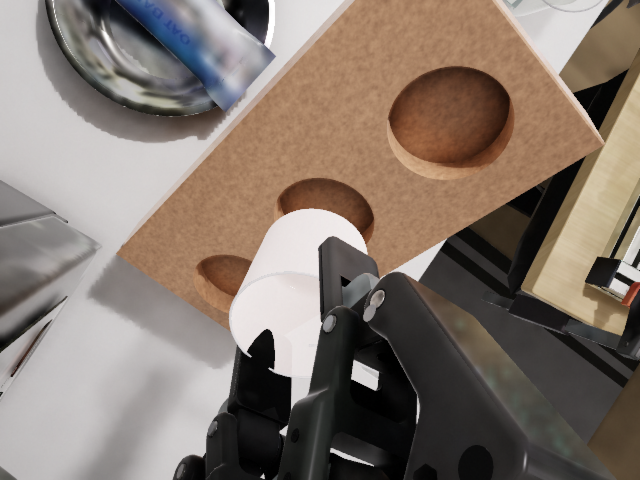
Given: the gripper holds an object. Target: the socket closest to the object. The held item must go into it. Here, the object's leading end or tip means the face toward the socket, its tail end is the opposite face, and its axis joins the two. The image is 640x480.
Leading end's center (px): (315, 251)
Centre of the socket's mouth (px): (323, 221)
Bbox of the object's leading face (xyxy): [265, 207, 366, 292]
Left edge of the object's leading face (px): (266, 239)
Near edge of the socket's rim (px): (333, 179)
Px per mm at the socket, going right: 2.2
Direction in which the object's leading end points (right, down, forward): [0.12, -0.53, 0.84]
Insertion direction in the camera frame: [0.16, -0.64, 0.76]
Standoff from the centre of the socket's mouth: 22.0 mm
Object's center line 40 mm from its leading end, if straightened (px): (297, 324)
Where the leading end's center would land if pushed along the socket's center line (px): (323, 220)
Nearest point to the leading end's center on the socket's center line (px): (315, 252)
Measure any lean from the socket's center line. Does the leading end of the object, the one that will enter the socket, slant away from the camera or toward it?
away
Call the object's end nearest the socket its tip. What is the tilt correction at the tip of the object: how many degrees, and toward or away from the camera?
8.2° toward the camera
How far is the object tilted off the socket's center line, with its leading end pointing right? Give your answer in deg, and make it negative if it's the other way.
-0.7
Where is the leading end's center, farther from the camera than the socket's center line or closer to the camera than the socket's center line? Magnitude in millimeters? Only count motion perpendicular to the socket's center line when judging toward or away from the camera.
Closer, 0.4 mm
